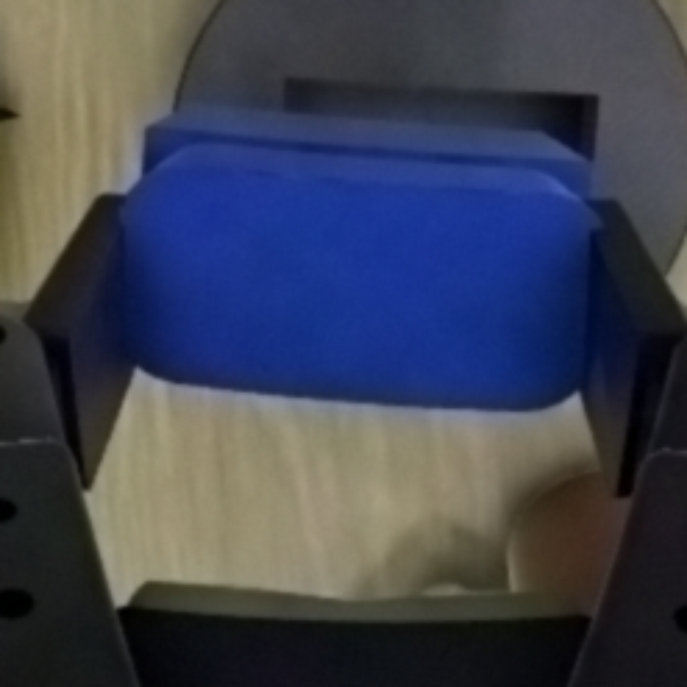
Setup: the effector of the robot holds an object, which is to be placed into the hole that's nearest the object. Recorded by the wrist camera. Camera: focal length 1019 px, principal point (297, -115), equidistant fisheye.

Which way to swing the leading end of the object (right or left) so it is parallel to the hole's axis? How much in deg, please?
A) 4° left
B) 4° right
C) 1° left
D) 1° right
B
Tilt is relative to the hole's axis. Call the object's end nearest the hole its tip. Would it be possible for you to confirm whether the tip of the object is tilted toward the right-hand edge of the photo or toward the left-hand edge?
It is tilted toward the left-hand edge.
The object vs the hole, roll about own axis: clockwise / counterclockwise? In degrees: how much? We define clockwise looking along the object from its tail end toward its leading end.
1° clockwise
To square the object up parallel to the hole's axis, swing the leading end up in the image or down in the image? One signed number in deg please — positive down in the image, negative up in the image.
-5
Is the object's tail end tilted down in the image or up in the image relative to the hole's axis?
Up
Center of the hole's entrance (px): (437, 165)
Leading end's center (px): (358, 206)
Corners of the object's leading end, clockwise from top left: (188, 102), (544, 131), (526, 300), (174, 271)
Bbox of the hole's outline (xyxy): [275, 76, 599, 247]
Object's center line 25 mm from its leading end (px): (359, 236)
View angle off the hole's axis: 13°
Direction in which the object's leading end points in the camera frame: [0.05, 0.13, 0.99]
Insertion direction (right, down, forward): [0.12, 0.04, 0.99]
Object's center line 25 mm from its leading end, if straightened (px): (348, 250)
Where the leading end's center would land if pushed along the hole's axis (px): (368, 165)
